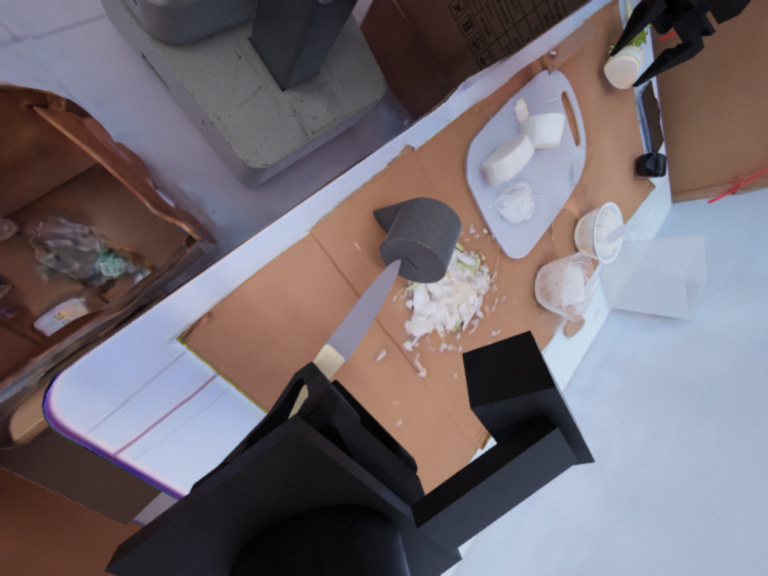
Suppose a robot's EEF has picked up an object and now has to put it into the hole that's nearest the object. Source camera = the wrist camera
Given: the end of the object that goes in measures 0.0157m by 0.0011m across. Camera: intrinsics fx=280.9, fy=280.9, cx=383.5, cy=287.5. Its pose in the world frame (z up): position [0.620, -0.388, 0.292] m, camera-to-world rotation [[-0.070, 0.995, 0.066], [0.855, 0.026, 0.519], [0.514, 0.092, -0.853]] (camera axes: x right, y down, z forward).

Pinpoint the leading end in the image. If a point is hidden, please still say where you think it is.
(400, 259)
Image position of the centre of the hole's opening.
(411, 263)
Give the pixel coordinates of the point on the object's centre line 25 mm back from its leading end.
(387, 279)
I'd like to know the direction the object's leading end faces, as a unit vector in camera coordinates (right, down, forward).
[0.48, -0.71, 0.52]
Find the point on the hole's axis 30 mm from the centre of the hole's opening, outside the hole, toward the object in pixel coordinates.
(399, 289)
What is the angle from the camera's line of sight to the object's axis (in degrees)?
52.0°
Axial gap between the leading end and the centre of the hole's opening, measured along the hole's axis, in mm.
3.4 mm
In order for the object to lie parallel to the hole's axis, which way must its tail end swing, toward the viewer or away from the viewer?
away
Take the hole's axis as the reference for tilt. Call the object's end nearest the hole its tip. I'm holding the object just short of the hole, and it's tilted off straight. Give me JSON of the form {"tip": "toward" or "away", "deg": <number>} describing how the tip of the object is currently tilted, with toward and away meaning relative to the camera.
{"tip": "away", "deg": 6.0}
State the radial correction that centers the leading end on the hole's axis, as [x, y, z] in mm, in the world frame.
[4.8, 8.8, 3.8]
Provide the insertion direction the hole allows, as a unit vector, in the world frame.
[-0.80, 0.54, -0.25]
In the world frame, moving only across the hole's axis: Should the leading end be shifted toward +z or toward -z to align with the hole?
+z
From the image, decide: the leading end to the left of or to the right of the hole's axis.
left
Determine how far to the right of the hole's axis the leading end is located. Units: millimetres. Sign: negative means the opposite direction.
-10.5
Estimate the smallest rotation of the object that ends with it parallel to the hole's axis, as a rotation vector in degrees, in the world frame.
[-1, 2, 9]
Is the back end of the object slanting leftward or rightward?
It slants leftward.
